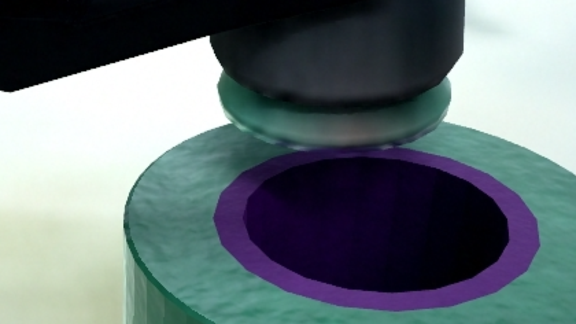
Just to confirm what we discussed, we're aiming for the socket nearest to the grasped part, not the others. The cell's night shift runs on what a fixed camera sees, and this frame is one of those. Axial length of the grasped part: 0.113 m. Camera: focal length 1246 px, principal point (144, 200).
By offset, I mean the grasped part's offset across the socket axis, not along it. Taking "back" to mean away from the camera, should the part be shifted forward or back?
forward
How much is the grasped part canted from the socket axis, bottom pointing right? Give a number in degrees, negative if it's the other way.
1
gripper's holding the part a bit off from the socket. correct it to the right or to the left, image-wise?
to the right
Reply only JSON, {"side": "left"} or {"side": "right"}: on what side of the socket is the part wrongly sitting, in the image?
{"side": "left"}
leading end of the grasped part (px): (333, 100)
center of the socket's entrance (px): (375, 218)
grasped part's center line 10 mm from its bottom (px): (336, 57)
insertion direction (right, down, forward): [-0.01, 0.86, 0.50]
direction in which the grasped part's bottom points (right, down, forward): [0.01, 0.86, 0.51]
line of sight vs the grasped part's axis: 64°
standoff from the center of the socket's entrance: 15 mm
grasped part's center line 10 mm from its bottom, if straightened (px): (337, 57)
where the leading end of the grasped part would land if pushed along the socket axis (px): (327, 160)
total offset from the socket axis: 26 mm
